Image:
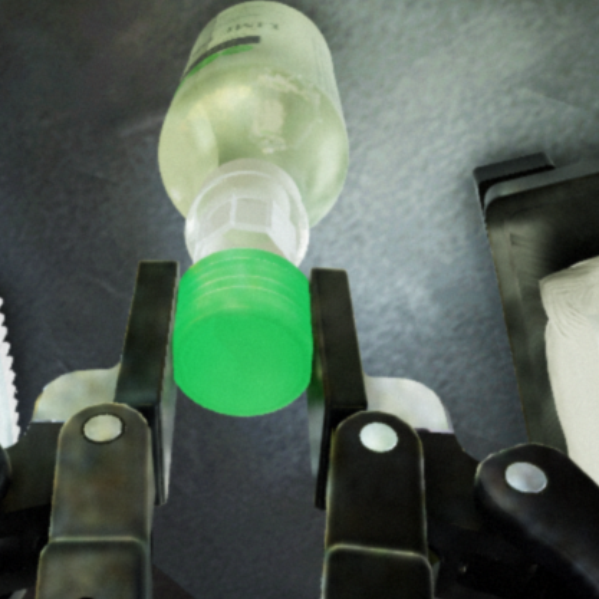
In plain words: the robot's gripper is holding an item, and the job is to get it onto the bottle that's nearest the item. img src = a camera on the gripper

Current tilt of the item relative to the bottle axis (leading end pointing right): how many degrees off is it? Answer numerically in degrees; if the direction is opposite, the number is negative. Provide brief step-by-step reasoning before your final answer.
Leading end at [245, 299]
10 mm back along its center line: [243, 334]
If it were straight, that would be at [242, 326]
The difference has a component of 0.8 px right
At about 5.77 px/mm, that's 0.8 / 5.77 = 0.1 mm
Its tail end leans asin(0.1 / 10) = 1° that way, so its leading end points left
Answer: -1
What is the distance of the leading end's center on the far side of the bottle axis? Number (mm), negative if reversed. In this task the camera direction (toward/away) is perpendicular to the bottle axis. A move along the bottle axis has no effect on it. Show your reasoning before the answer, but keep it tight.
Leading end at [245, 299], bottle at [243, 270]
Gap along the axis ≈ 4.9 mm
Pushed straight on, it lands at [245, 287]
Its miss has a component of 17.0 px away from the camera
Scale that way ≈ 4.83 px/mm
Offset = 17.0 / 4.83 = 3.5 mm
Answer: 3.5
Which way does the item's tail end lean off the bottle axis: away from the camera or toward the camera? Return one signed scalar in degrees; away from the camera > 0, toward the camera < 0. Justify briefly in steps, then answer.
Leading end at [245, 299]
10 mm back along its center line: [243, 334]
If it were straight, that would be at [242, 326]
The difference has a component of 8.8 px away from the camera
At about 5.1 px/mm, that's 8.8 / 5.1 = 1.7 mm
Its tail end leans asin(1.7 / 10) = 10° that way, so its leading end points toward the camera
Answer: 10
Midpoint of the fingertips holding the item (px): [242, 305]
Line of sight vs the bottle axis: 26 deg
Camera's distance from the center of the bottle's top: 18.0 cm
